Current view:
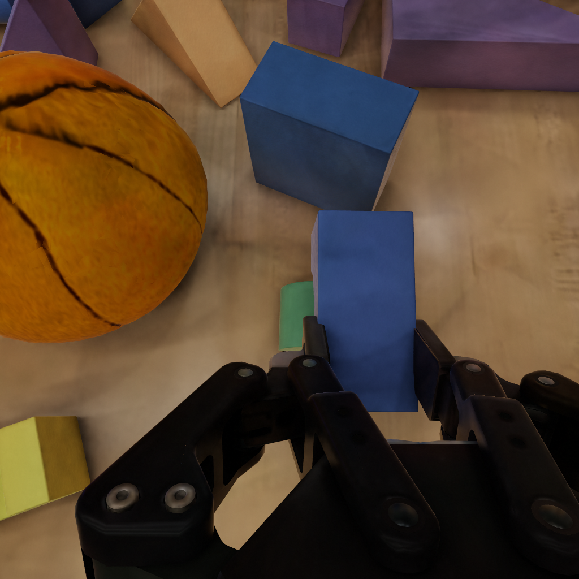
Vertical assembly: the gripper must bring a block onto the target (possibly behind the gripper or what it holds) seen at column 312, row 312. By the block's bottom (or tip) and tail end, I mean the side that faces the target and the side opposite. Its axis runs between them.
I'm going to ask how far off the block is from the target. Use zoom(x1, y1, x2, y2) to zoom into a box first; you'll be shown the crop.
zoom(200, 140, 480, 420)
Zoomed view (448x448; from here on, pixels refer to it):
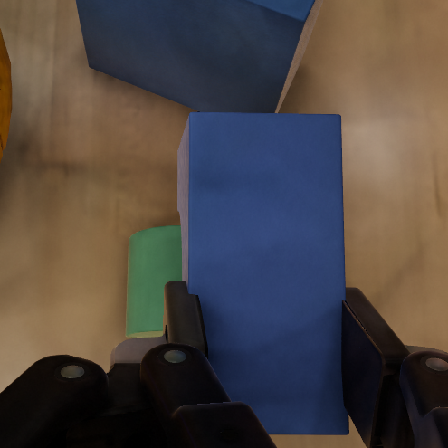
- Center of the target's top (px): (179, 276)
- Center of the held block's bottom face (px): (240, 277)
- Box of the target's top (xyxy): [161, 225, 198, 329]
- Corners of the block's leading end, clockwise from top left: (177, 149), (300, 151), (305, 410), (176, 410)
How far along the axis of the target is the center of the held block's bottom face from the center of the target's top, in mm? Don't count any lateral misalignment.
Can't tell exactly when looking along the axis: about 21 to 45 mm. A side view would help.
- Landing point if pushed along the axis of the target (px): (231, 295)
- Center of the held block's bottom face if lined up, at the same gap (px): (181, 256)
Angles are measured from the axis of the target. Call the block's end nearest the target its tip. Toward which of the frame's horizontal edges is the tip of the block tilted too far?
Toward the top edge
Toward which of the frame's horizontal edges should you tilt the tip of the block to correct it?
Toward the bottom edge
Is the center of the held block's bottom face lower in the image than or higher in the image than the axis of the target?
Lower
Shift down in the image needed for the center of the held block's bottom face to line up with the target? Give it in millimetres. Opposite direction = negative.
-6.6
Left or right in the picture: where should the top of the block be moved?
Left
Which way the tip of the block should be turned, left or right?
It should be turned to the right.
